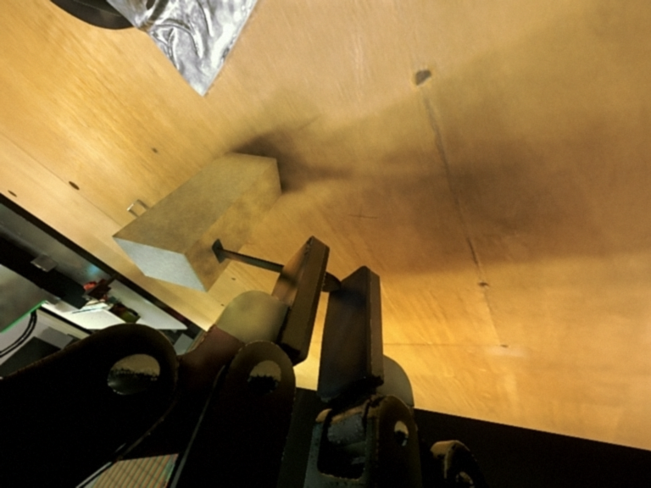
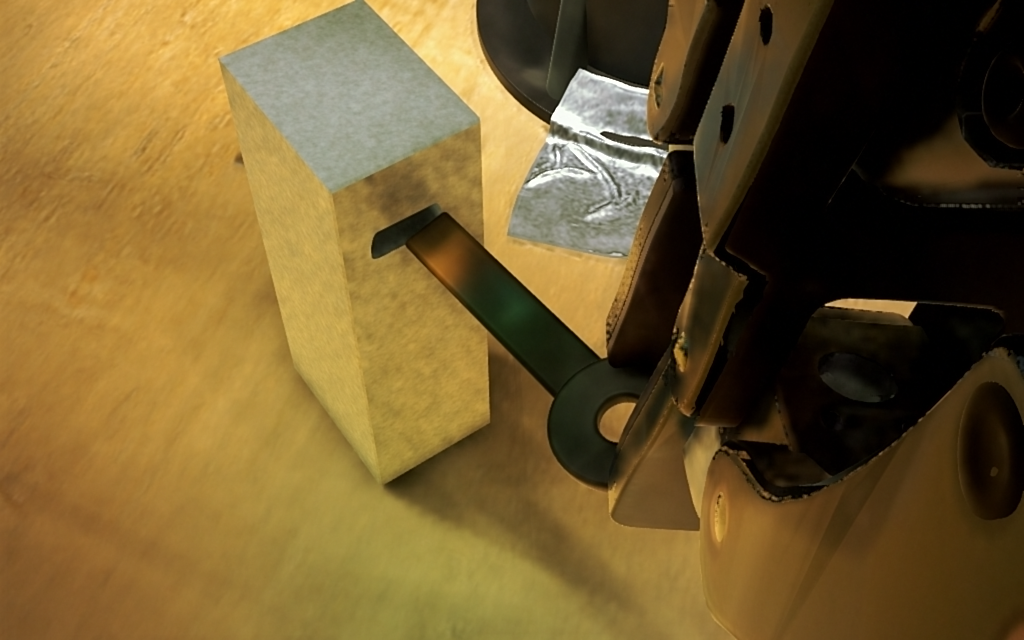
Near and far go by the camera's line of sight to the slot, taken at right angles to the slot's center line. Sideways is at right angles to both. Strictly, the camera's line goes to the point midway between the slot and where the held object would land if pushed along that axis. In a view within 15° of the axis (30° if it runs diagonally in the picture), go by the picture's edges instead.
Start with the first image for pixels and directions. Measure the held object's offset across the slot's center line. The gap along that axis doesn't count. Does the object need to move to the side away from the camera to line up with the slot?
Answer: Yes

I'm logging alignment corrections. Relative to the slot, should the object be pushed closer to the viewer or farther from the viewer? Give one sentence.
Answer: It should be pushed farther from the viewer.

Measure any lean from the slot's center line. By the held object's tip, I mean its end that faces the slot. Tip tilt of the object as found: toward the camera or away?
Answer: As found, the tip is tilted 4° away from the camera.

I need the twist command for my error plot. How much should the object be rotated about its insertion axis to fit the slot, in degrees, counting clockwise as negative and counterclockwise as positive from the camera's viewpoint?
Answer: -15°

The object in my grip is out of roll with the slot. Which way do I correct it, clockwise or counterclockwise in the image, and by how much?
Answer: Clockwise, by 15°.

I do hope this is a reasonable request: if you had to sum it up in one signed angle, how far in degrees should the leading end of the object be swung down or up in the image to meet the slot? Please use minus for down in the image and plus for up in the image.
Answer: -2°

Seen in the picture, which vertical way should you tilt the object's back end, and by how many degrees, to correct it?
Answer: Up, 2°

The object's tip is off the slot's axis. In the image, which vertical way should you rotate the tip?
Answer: Down
